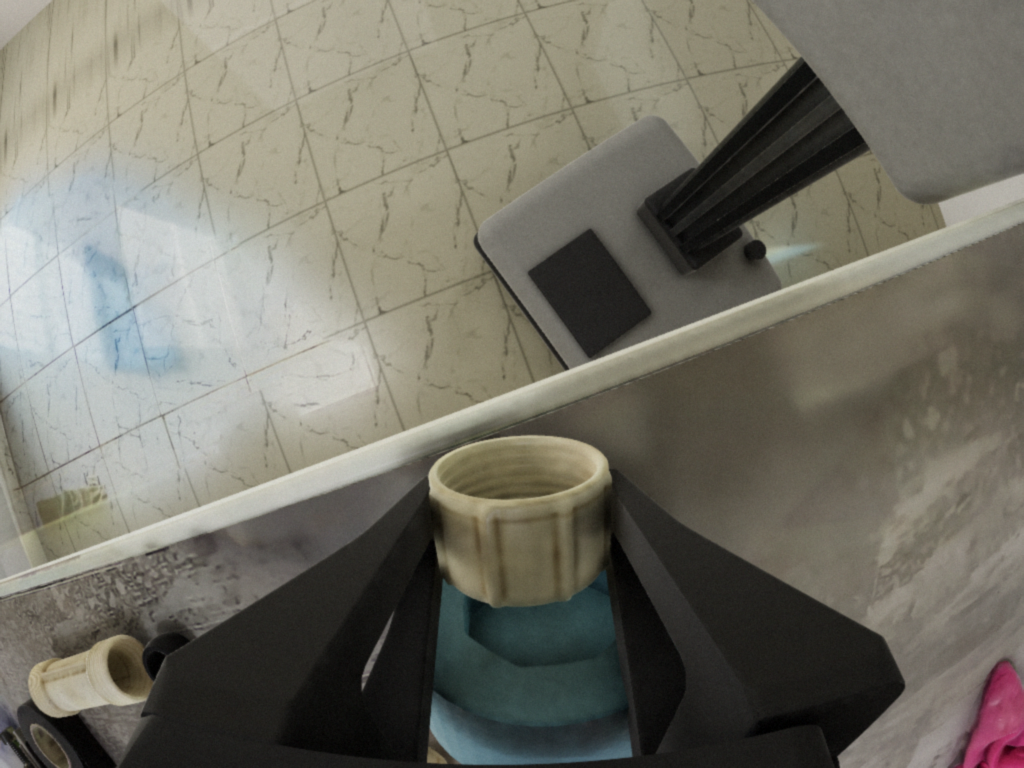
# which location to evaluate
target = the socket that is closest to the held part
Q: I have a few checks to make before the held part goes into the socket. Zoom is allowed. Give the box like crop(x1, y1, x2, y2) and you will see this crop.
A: crop(300, 320, 730, 750)
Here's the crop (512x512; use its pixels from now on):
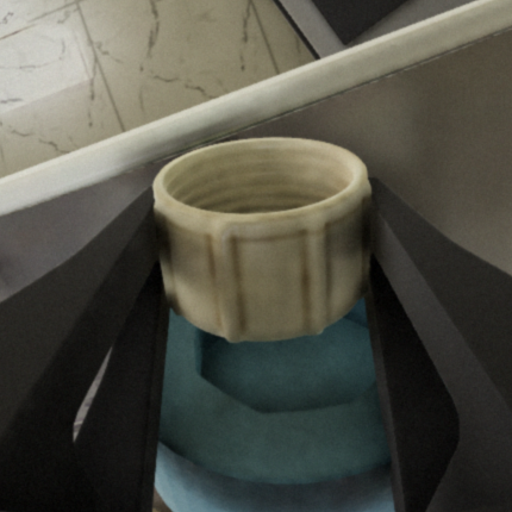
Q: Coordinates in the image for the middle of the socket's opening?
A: (294, 335)
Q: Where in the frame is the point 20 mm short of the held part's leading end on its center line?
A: (261, 196)
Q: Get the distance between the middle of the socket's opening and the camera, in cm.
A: 13.1 cm
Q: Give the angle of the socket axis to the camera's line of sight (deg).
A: 46 degrees
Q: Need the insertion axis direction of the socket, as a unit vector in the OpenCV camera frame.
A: [0.07, 0.94, 0.34]
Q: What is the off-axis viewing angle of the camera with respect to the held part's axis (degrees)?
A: 57 degrees
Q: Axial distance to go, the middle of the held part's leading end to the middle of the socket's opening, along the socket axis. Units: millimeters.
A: 13.3 mm
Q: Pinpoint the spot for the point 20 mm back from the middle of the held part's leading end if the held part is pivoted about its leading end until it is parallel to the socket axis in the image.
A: (261, 203)
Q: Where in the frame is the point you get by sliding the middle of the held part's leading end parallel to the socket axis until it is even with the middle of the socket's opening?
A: (271, 339)
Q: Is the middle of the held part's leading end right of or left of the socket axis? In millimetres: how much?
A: left, 4.7 mm
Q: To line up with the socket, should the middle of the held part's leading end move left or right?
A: right
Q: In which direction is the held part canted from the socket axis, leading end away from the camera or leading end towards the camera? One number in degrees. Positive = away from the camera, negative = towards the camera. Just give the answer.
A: -7
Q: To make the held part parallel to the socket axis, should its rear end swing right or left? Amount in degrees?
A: 0 degrees
